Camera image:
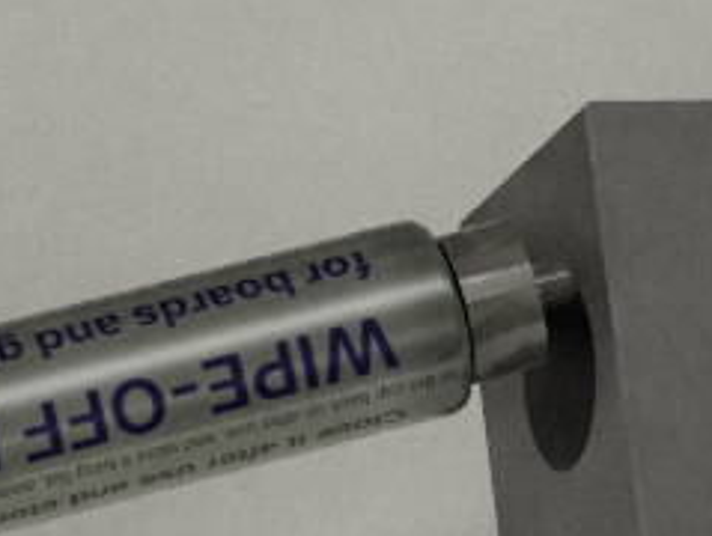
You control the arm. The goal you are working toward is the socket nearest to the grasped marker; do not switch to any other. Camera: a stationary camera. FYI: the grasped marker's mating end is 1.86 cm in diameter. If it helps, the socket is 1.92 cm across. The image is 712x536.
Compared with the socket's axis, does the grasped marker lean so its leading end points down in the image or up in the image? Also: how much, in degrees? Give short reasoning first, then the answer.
Leading end at [578, 276]
50 mm back along its center line: [62, 410]
If it were straight, that would be at [56, 288]
The difference has a component of 121.4 px down in the image
At about 11.12 px/mm, that's 121.4 / 11.12 = 10.9 mm
Its tail end leans asin(10.9 / 50) = 13° that way, so its leading end points up in the image
Final answer: Up, 13°
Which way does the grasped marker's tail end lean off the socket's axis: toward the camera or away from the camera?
Away
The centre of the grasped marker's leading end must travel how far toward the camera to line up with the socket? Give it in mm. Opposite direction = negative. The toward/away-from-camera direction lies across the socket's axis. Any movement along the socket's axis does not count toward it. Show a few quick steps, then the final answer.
Leading end at [578, 276], socket at [558, 371]
Gap along the axis ≈ 1.5 mm
Pushed straight in, it lands at [592, 276]
Its miss has a component of 37.0 px toward the camera
Scale that way ≈ 3.89 px/mm
Offset = 37.0 / 3.89 = 9.5 mm
Final answer: -9.5
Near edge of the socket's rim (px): [595, 371]
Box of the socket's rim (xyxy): [522, 269, 595, 472]
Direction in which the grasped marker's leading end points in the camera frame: [0.94, -0.25, 0.23]
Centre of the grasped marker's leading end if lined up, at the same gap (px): [543, 371]
